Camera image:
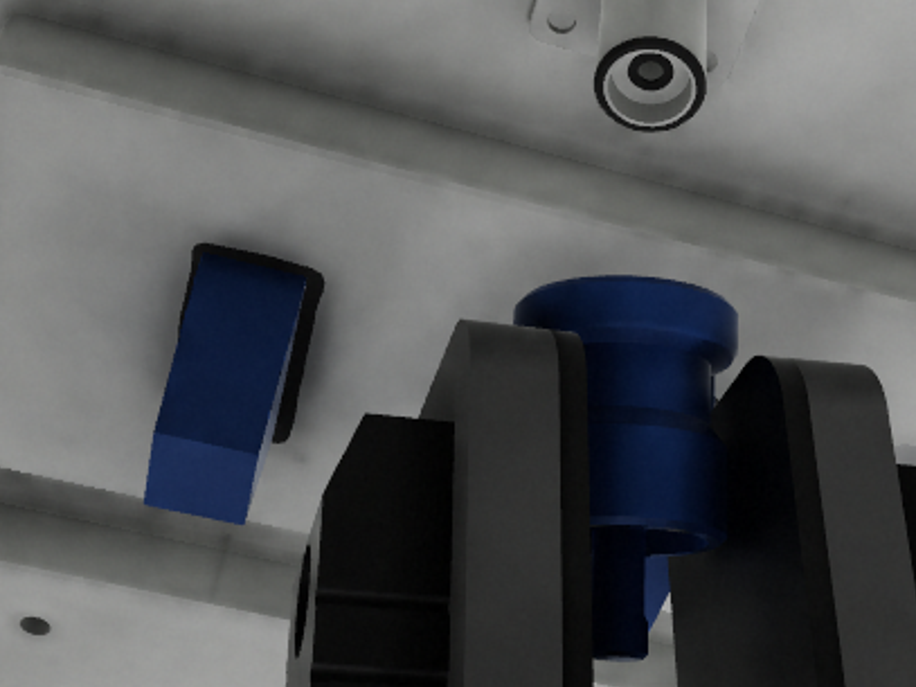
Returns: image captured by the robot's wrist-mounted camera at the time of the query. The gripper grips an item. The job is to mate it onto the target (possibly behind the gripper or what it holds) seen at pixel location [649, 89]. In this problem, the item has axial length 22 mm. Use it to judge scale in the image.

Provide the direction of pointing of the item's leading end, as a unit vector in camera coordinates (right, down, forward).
[0.02, -0.96, 0.27]
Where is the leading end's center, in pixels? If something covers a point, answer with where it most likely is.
(626, 308)
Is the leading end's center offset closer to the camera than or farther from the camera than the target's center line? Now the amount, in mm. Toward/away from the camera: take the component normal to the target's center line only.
farther, 0.2 mm
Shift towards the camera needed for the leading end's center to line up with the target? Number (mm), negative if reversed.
0.2
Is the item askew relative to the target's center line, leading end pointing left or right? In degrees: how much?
left, 1.3°
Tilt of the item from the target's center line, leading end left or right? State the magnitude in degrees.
left, 1.3°
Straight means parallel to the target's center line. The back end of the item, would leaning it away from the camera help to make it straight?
No
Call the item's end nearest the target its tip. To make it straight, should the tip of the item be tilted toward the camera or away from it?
The tip should be tilted 30.5° away from the camera.
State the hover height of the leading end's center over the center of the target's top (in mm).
24.2 mm
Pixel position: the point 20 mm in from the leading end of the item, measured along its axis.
(617, 624)
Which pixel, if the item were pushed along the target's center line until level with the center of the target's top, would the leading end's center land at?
(638, 90)
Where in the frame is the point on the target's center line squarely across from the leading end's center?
(639, 306)
